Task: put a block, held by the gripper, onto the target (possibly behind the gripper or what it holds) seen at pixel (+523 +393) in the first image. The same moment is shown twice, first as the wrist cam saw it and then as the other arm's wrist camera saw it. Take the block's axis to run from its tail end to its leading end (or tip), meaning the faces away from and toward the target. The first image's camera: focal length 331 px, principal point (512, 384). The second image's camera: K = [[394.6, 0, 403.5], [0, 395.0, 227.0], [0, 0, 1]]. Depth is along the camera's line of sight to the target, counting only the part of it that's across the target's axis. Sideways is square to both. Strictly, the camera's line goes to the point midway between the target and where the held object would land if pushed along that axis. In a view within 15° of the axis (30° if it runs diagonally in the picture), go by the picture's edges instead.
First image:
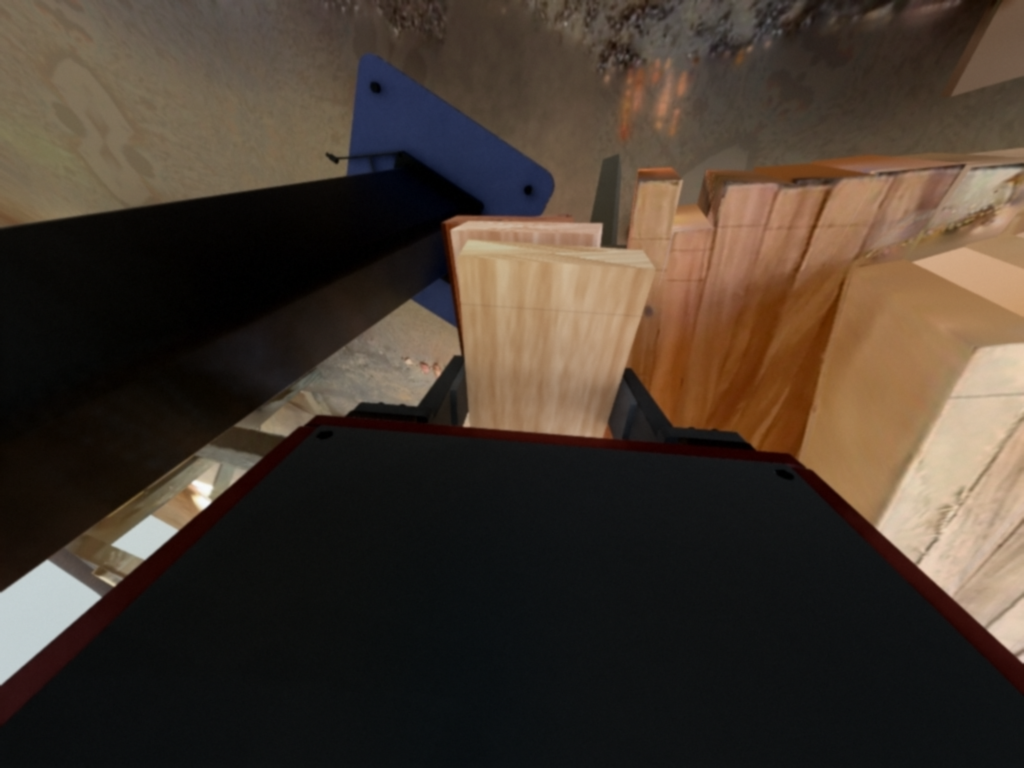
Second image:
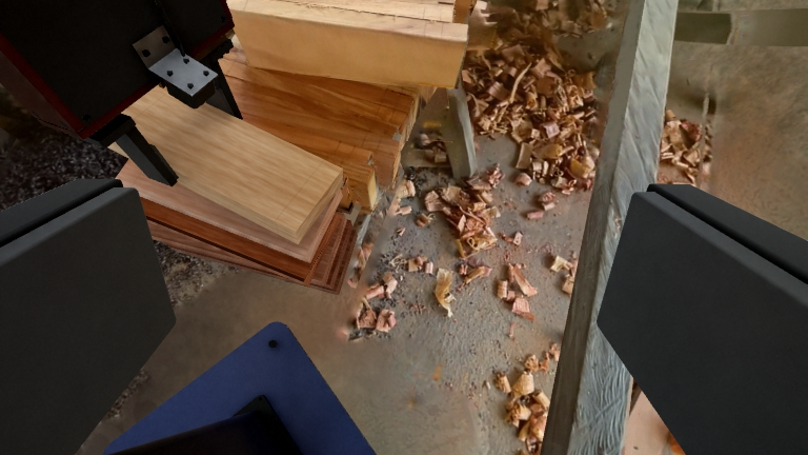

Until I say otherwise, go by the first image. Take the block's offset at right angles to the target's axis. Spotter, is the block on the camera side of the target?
Yes

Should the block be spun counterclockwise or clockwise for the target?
Counterclockwise

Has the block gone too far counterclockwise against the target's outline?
No

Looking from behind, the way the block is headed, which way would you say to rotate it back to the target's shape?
Counterclockwise.

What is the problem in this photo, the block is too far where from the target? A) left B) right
B

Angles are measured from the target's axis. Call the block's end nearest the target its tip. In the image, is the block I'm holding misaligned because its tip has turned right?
No
